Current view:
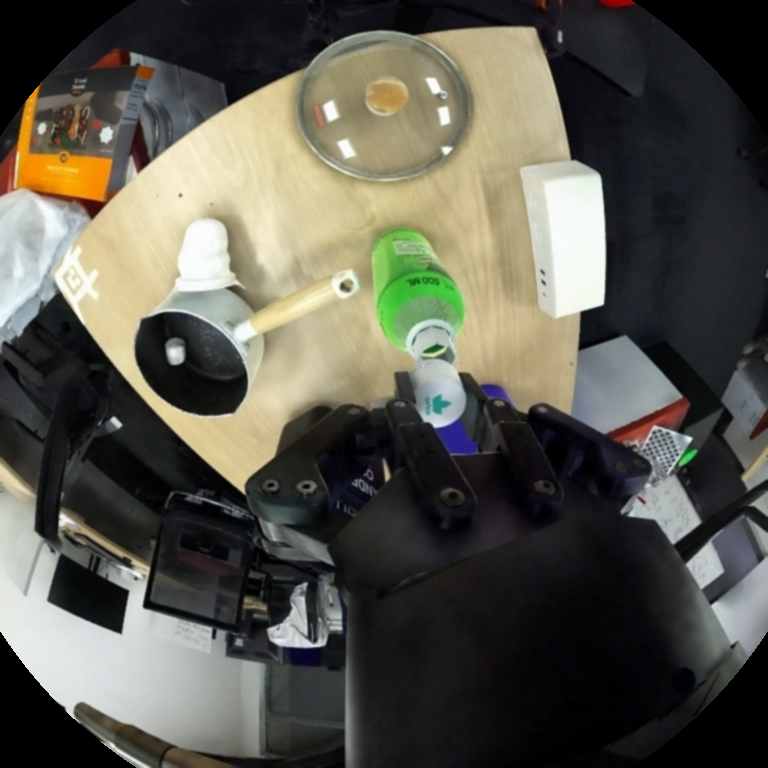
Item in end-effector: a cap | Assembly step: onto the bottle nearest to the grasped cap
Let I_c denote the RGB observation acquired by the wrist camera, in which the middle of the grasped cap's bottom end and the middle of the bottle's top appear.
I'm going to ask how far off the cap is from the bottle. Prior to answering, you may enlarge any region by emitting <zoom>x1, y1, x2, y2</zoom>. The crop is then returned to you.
<zoom>380, 330, 490, 440</zoom>
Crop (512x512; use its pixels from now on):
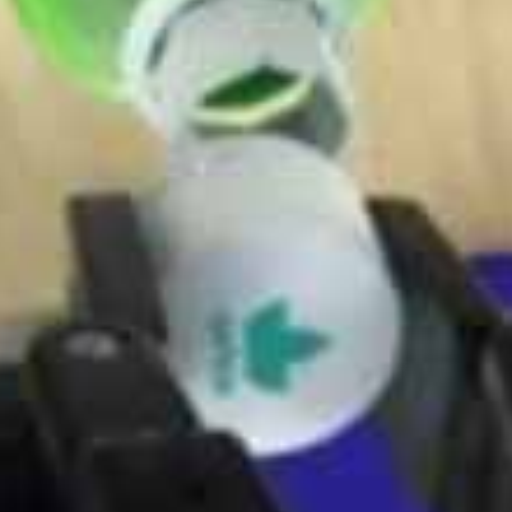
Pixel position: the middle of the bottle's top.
(266, 137)
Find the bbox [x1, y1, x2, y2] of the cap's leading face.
[116, 132, 365, 351]
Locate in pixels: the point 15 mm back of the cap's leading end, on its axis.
(261, 318)
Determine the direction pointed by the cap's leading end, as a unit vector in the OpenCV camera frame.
[-0.01, -0.52, 0.85]
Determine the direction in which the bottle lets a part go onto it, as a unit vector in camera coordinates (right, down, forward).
[-0.05, -0.65, 0.76]
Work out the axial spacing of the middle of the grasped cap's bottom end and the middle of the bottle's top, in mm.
18
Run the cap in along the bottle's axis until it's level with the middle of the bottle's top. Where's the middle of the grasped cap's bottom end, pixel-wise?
(218, 155)
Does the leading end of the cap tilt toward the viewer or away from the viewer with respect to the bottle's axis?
Away
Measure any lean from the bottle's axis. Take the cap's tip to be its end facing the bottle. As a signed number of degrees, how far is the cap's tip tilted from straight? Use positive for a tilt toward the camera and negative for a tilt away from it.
-9°
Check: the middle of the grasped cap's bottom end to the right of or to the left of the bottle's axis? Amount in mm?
6 mm left
